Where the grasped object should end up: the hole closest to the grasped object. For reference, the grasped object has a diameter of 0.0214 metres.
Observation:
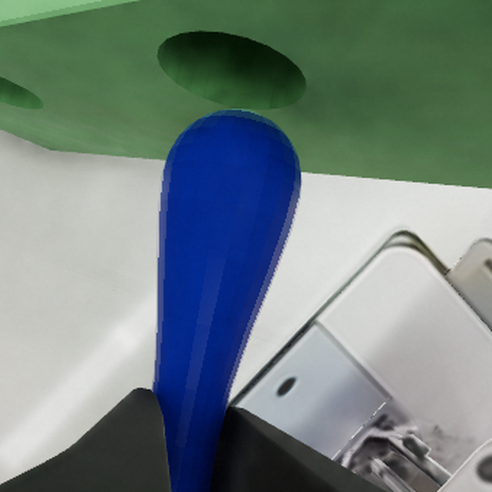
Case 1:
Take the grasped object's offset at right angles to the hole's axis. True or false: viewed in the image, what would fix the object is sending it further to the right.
False

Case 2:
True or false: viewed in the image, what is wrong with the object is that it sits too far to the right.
True

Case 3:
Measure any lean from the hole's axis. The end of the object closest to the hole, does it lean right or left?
It leans left.

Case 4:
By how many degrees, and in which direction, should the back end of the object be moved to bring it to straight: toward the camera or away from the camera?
5°, away from the camera

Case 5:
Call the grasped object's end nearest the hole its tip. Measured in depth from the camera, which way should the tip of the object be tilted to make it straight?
Toward the camera

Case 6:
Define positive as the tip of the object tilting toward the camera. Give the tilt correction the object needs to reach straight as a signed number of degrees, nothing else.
5
